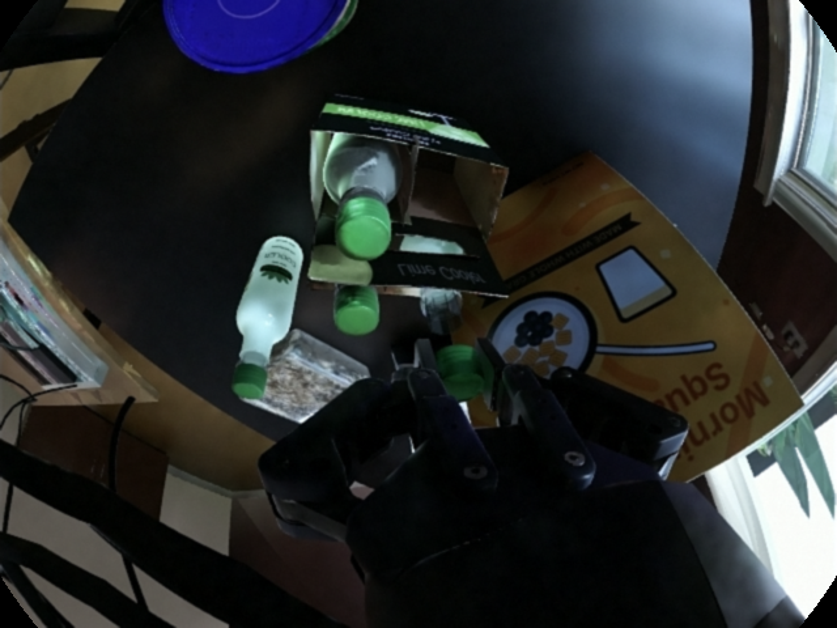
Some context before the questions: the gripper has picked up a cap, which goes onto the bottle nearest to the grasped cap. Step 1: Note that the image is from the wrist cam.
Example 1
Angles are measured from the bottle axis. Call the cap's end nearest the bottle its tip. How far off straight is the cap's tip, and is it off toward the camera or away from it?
5°, away from the camera
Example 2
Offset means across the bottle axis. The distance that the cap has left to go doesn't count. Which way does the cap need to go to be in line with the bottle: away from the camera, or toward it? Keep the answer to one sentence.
It needs to go away from the camera.
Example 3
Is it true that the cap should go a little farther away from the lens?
Yes
